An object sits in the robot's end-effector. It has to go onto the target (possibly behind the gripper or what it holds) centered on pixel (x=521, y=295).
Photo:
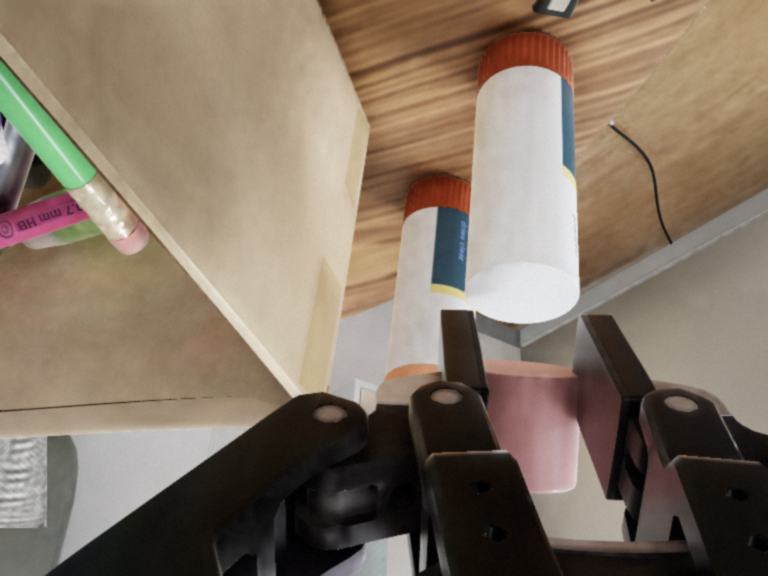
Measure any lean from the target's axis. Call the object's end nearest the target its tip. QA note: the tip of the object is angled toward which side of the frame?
Right
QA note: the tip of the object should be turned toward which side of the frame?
Left
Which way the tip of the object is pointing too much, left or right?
It points too much to the right.
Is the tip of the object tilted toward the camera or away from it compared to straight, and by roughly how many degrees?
Toward the camera, 35°
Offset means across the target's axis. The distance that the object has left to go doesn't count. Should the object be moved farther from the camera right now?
Yes
